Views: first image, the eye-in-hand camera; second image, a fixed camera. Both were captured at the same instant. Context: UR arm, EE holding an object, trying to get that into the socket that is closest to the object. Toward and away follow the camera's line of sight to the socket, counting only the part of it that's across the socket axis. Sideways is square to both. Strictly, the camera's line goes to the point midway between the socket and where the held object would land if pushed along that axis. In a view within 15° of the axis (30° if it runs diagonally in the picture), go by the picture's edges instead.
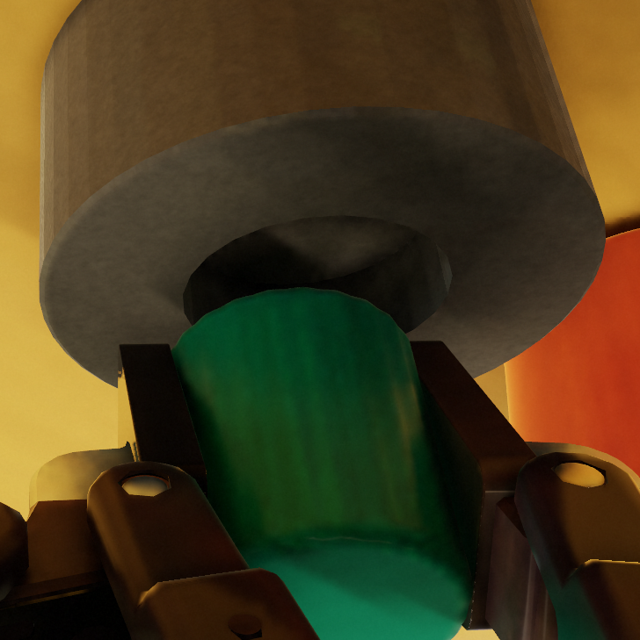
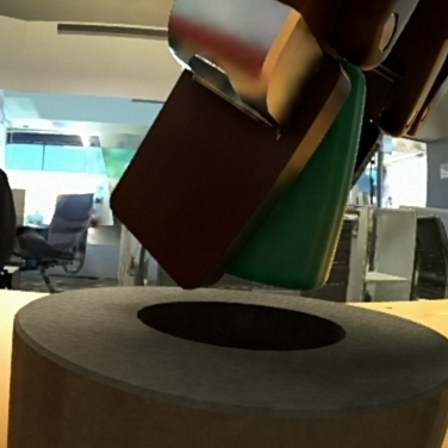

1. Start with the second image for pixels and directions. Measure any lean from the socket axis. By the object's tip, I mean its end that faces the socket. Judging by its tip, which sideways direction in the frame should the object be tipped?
Right
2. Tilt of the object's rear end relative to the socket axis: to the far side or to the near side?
Near side
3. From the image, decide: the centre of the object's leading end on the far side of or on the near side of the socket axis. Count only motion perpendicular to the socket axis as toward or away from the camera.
Far side
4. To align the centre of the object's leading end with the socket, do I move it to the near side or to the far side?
Near side
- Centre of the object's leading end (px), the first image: [285, 371]
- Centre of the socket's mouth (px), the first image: [315, 294]
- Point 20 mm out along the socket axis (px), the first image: [335, 423]
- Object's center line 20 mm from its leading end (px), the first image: [306, 489]
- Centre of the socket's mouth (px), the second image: [241, 320]
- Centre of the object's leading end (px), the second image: [236, 261]
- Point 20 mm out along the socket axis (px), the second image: [252, 204]
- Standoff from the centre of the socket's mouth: 10 mm
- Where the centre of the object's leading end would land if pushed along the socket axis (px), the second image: [231, 313]
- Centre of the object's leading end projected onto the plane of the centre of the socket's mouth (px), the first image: [277, 311]
